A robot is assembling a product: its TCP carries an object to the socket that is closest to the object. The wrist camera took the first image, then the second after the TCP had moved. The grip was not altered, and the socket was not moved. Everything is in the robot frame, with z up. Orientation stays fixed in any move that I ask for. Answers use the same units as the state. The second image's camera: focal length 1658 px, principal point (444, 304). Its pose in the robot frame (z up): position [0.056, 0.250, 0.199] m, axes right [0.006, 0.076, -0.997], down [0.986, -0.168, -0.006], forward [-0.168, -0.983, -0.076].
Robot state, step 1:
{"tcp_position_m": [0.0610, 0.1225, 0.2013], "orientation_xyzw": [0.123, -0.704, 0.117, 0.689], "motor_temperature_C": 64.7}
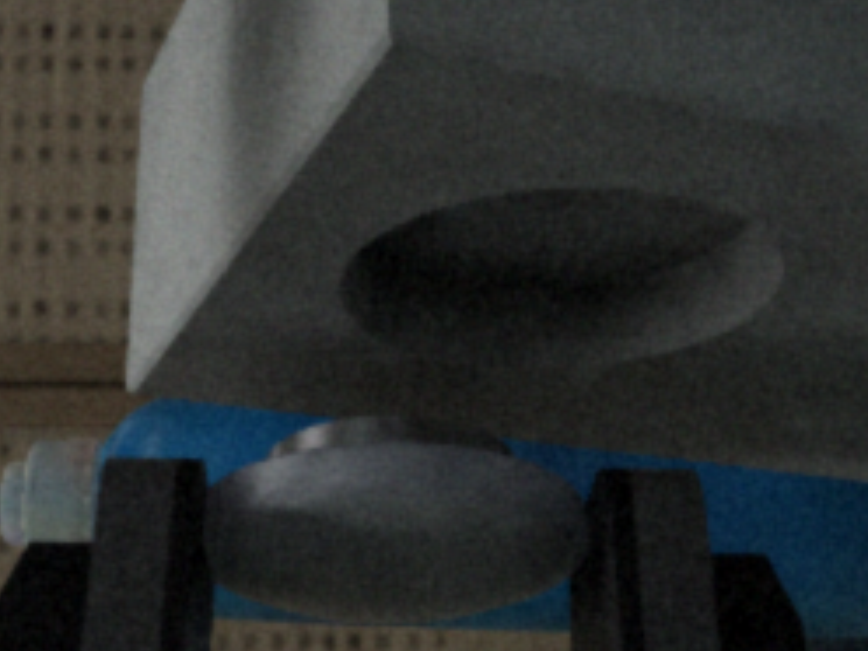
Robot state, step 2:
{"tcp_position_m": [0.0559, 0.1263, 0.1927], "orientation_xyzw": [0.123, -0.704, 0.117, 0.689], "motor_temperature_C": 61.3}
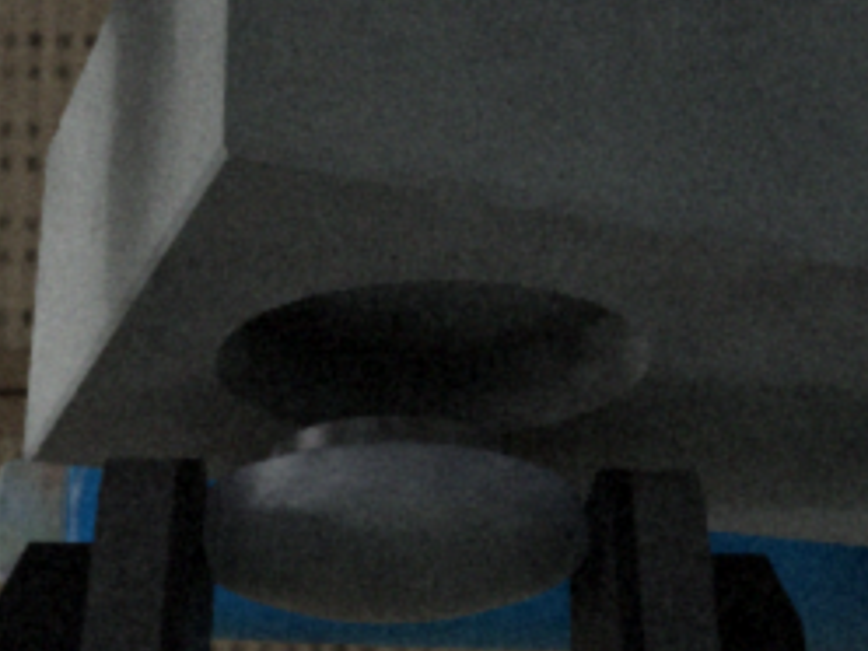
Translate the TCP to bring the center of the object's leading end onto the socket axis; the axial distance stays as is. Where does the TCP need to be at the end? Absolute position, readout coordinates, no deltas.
[0.0526, 0.1396, 0.1903]
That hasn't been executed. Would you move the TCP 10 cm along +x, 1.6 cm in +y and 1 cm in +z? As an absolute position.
[0.1559, 0.1423, 0.2027]
